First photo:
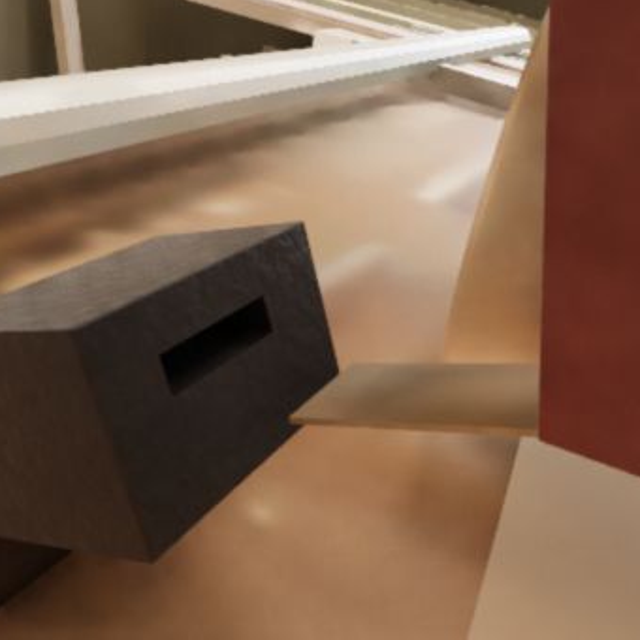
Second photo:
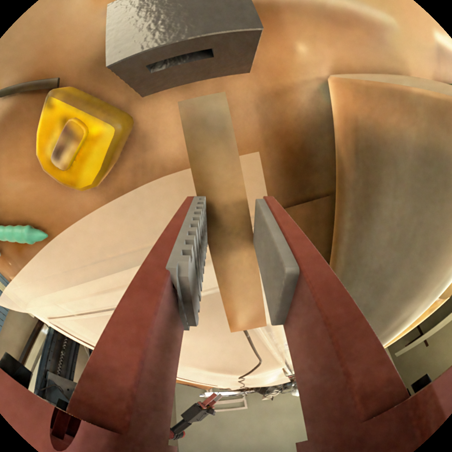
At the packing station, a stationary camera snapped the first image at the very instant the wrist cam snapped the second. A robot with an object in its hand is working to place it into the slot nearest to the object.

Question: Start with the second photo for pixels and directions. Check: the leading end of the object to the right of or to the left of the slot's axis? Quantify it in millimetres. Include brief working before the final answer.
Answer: Leading end at [201, 96], slot at [180, 59]
Gap along the axis ≈ 12.8 mm
Pushed straight in, it lands at [195, 69]
Its miss has a component of 12.9 px to the right
Scale that way ≈ 2.76 px/mm
Offset = 12.9 / 2.76 = 4.7 mm
So: Right, 4.7 mm
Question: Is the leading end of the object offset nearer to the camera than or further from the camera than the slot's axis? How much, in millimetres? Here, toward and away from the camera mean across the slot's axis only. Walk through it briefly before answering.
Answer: The second photo: leading end at [201, 96], slot at [180, 59]
The first photo: leading end at [323, 391], slot at [221, 342]
Let g be the gap along the axis, d the offset away from the second photo's camera, and s the offset to the right in the second photo
s ≈ 4.7 mm
In the second photo it looks 15.8 mm out along the axis: 0.83 g + 0.56 d - 0.02 s = 15.8
In the first photo it looks 7.4 mm across the axis (down is positive): 0.94 d - 0.33 s = 7.4
Solving: g = 12.7 mm, d = 9.5 mm
So: Further, 9.5 mm
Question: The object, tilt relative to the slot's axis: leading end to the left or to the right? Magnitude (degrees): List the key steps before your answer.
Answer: Leading end at [201, 96]
50 mm back along its center line: [227, 224]
If it were straight, that would be at [228, 224]
The difference has a component of 0.7 px to the left
At about 2.63 px/mm, that's 0.7 / 2.63 = 0.3 mm
Its tail end leans asin(0.3 / 50) = 0° that way
So: 0°
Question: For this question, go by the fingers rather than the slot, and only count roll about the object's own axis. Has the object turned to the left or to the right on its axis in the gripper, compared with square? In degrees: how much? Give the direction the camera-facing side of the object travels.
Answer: Right, 1°
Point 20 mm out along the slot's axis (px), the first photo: [336, 340]
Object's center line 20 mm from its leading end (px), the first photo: [447, 394]
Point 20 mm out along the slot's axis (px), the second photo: [189, 108]
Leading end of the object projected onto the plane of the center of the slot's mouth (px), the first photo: [255, 389]
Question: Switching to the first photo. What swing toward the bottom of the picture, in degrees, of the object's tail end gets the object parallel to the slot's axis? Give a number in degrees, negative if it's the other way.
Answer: 0
